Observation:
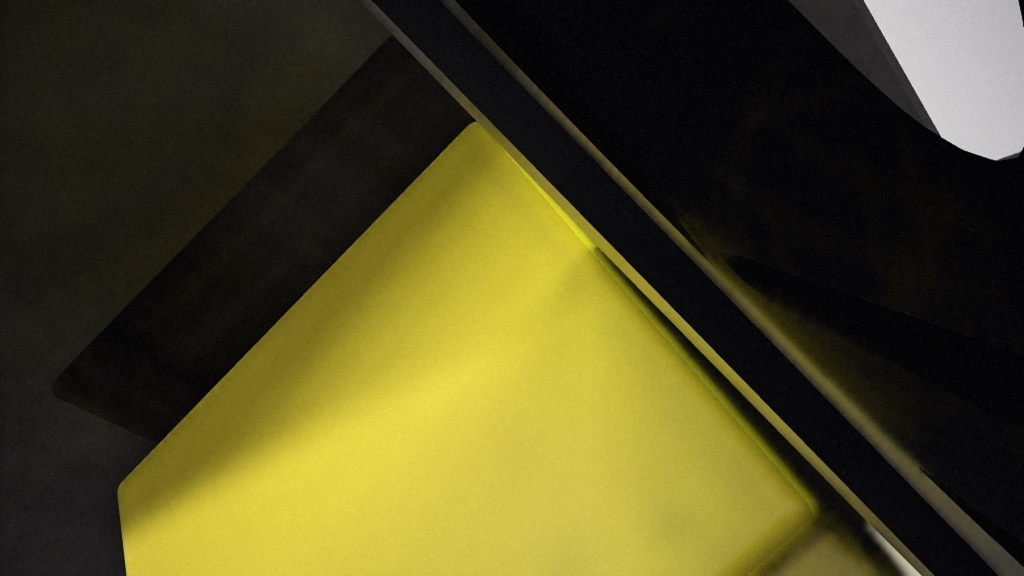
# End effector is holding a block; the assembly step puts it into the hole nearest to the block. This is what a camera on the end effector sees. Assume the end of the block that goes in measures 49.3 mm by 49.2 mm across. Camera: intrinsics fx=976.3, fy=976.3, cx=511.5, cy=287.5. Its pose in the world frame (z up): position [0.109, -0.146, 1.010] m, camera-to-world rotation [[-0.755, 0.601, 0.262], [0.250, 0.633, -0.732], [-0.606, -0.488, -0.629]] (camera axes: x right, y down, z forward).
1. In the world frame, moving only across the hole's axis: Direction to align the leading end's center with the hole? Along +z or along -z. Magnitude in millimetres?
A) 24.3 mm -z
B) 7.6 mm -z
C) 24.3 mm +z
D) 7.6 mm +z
D

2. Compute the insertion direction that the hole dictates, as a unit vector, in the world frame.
[0.10, -0.99, 0.00]

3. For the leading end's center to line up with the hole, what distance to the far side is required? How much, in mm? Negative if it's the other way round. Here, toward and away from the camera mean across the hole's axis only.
-8.4

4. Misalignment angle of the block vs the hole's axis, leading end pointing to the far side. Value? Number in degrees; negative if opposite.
0

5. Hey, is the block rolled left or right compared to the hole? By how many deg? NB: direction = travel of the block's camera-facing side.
Right, 1 deg

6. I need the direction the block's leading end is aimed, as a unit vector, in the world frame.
[0.16, -0.99, 0.02]

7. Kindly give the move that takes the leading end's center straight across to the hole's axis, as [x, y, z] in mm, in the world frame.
[-3.6, -0.4, 7.6]

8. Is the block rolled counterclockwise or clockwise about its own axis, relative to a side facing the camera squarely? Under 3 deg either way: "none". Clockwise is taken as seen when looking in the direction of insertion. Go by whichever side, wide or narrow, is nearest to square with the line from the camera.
Counterclockwise
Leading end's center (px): x=453, y=410
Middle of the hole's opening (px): x=421, y=335
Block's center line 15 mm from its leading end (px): x=506, y=509
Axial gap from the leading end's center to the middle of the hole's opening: 3.8 mm
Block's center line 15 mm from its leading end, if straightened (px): x=497, y=515
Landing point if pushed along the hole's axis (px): x=443, y=387
